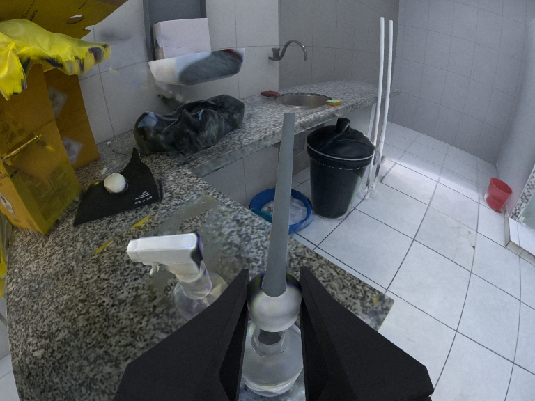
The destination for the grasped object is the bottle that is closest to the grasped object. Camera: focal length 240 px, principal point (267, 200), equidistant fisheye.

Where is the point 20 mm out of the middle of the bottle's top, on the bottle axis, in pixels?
(268, 320)
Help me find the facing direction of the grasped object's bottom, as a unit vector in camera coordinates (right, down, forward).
[0.01, 0.78, 0.62]
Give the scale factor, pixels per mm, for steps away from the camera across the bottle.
1.4
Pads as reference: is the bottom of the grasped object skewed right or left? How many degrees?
0°
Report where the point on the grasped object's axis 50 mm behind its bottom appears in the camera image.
(275, 245)
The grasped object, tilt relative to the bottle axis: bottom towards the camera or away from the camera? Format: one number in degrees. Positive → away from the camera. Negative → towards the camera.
1
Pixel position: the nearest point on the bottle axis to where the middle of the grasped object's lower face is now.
(268, 309)
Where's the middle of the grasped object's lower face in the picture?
(273, 309)
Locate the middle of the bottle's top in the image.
(269, 332)
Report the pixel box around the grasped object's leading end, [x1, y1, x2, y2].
[248, 288, 298, 332]
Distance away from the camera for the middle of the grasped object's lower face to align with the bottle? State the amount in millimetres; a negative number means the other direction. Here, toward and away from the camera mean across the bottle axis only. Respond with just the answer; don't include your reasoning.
0.2
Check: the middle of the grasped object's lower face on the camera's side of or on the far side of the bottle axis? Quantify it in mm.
camera's side, 0.2 mm
